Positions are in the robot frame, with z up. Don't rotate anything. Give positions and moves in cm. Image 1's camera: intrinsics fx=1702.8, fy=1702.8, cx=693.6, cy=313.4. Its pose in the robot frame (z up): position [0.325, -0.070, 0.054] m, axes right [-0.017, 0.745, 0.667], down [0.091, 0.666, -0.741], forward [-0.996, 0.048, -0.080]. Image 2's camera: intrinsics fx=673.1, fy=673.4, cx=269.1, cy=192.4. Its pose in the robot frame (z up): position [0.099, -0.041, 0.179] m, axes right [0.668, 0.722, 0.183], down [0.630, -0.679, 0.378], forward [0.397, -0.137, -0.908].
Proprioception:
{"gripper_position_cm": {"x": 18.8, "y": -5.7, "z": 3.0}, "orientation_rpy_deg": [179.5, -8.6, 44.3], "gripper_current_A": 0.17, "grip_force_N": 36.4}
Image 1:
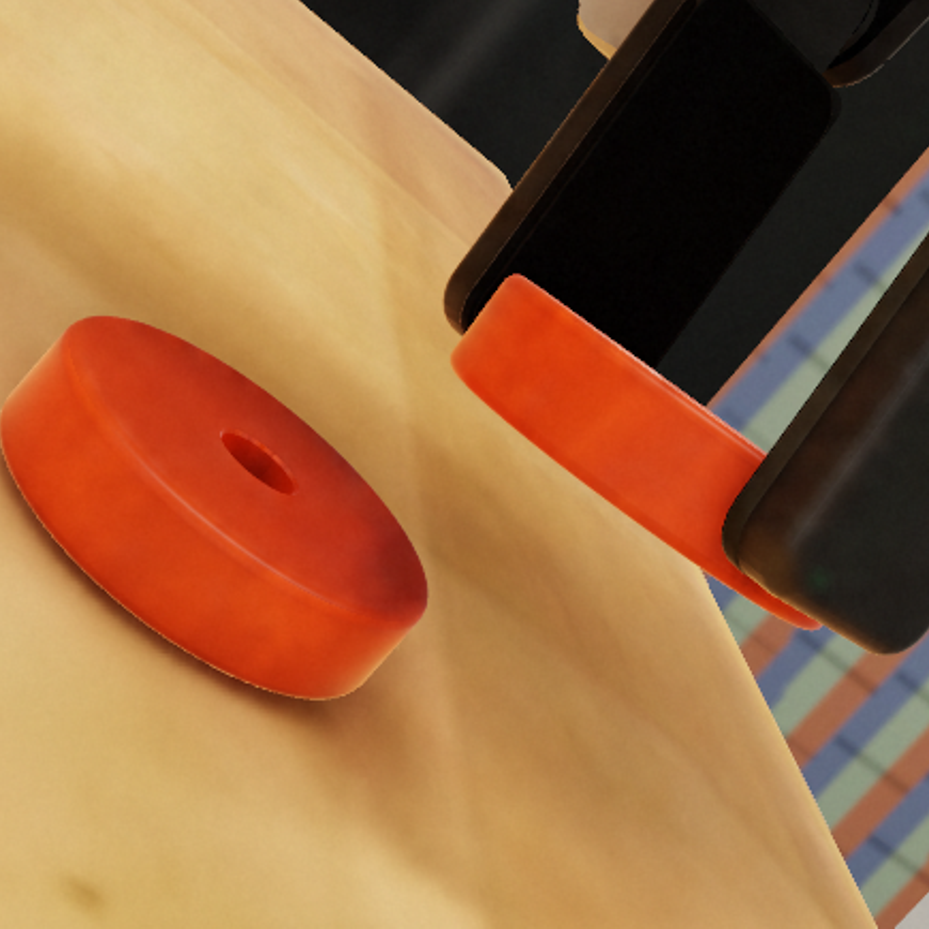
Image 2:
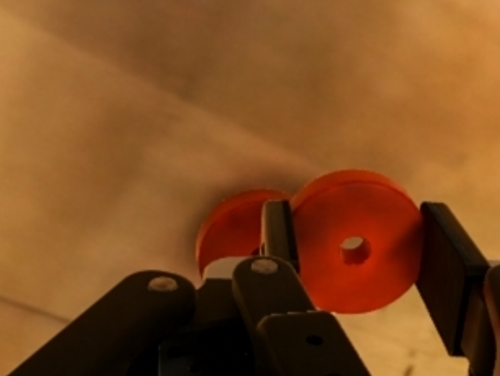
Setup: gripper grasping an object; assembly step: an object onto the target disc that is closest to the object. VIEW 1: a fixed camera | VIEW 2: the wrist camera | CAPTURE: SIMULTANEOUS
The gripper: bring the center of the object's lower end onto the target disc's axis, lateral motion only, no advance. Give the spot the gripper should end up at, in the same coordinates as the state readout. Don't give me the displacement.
{"x": 18.6, "y": -8.1, "z": 3.0}
